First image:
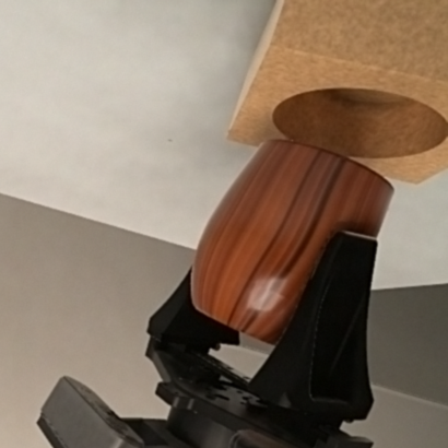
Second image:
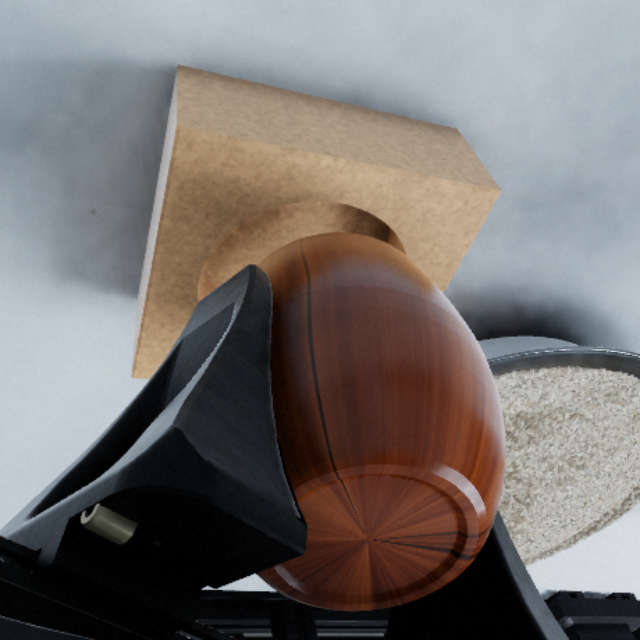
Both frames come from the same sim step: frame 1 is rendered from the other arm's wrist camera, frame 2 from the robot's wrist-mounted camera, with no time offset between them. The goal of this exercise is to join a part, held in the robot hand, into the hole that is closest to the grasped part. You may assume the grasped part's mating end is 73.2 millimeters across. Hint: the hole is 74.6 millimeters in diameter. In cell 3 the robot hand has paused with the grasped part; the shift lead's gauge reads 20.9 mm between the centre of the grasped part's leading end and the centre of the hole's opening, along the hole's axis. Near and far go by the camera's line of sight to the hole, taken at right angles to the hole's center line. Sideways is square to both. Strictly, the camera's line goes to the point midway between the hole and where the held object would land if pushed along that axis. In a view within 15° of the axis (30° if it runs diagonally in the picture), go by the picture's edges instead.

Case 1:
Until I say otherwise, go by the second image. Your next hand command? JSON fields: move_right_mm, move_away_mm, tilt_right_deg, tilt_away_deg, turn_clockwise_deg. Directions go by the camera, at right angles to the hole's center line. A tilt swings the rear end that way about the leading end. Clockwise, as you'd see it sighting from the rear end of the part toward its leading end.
{"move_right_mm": -6.7, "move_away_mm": 4.1, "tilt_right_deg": 4, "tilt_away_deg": 12, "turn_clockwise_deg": 0}
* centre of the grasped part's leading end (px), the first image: [326, 167]
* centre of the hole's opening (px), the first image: [354, 127]
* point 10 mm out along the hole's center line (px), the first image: [346, 149]
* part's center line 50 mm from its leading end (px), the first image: [269, 268]
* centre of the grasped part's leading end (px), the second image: [333, 320]
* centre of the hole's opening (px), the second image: [305, 290]
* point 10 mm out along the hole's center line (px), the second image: [310, 310]
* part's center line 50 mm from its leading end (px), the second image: [350, 432]
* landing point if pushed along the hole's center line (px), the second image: [322, 277]
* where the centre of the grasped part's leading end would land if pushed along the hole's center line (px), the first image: [343, 120]
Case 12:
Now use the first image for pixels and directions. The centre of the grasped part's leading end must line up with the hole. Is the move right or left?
right
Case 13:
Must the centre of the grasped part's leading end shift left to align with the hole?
no
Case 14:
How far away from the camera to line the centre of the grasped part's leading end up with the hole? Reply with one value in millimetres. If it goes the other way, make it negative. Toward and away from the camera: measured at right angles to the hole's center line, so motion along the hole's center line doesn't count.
5.4
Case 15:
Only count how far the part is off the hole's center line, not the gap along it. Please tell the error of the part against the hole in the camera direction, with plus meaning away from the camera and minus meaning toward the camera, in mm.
-5.4 mm
